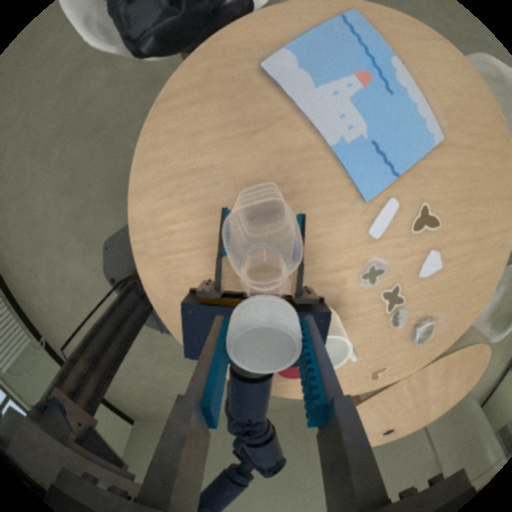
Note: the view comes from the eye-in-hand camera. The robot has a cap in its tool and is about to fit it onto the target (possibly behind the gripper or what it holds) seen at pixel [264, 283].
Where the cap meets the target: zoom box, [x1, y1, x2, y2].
[190, 240, 360, 410]
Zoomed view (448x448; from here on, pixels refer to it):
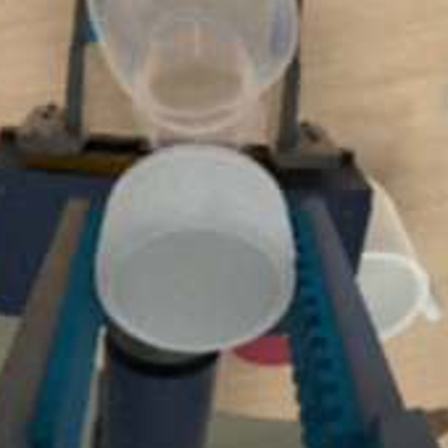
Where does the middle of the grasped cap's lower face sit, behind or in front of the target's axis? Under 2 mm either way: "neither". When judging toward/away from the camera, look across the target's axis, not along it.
Behind
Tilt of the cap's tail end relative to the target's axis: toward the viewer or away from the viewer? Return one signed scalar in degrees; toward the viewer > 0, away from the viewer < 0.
5.3
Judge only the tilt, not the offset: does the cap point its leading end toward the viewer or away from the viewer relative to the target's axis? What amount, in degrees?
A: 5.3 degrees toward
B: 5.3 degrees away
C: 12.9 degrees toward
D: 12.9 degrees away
B
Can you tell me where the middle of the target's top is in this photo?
[196, 113]
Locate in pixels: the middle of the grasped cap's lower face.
[196, 213]
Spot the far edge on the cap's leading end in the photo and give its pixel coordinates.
[196, 275]
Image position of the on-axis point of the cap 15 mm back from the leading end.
[196, 265]
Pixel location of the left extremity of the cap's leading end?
[111, 213]
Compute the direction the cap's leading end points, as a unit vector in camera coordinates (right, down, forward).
[0.03, -0.33, 0.94]
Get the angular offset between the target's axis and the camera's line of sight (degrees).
31.7
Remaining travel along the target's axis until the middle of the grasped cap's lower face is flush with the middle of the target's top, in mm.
24 mm
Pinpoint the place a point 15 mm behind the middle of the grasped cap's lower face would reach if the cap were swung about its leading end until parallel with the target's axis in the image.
[196, 271]
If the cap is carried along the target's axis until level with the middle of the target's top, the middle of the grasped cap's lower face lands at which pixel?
[195, 142]
